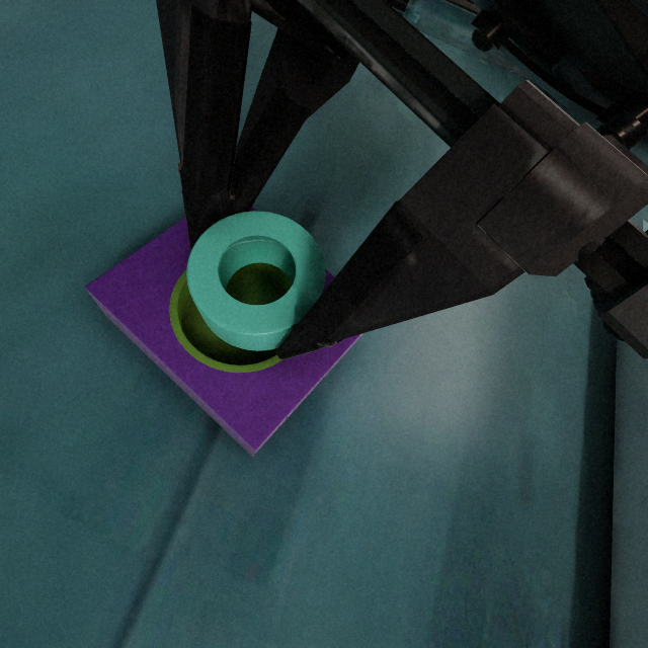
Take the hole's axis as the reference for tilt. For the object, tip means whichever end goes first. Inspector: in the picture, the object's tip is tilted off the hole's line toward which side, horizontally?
Right
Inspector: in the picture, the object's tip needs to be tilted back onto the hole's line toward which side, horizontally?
Left
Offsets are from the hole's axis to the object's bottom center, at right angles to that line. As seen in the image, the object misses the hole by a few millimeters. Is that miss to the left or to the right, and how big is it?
To the right, 6.1 mm
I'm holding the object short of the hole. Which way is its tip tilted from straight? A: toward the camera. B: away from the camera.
B
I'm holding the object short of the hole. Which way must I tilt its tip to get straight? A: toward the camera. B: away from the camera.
A
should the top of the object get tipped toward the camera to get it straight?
no
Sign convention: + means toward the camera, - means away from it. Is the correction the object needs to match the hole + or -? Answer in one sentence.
The correction is +.
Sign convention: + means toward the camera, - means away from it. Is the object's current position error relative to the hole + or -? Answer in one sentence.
The error is -.
